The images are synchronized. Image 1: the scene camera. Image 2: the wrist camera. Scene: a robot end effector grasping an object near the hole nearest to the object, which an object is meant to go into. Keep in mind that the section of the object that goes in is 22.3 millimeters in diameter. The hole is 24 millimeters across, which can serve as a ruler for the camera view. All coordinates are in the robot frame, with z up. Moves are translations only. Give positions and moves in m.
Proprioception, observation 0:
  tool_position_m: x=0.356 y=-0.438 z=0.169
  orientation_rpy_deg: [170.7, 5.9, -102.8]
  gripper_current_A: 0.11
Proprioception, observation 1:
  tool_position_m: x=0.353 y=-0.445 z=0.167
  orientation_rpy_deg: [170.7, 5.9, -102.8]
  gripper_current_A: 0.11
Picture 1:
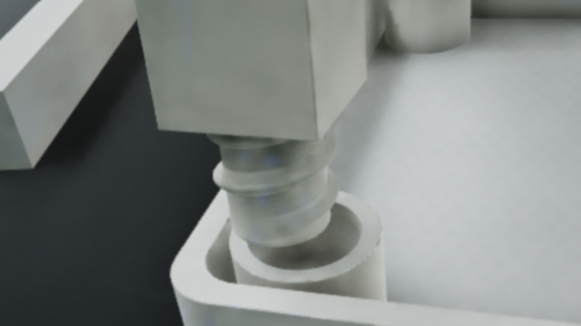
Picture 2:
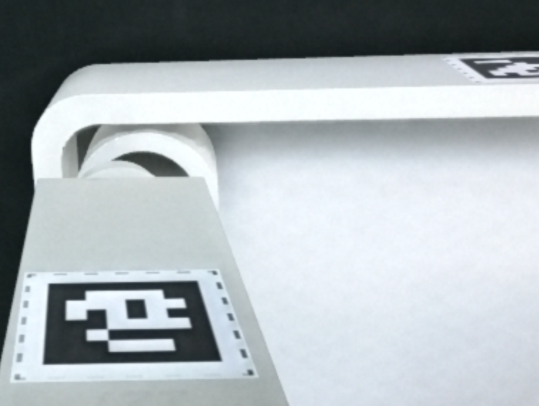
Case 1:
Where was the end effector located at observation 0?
x=0.356 y=-0.438 z=0.169
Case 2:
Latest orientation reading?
[170.7, 5.9, -102.8]
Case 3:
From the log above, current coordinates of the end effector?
x=0.353 y=-0.445 z=0.167
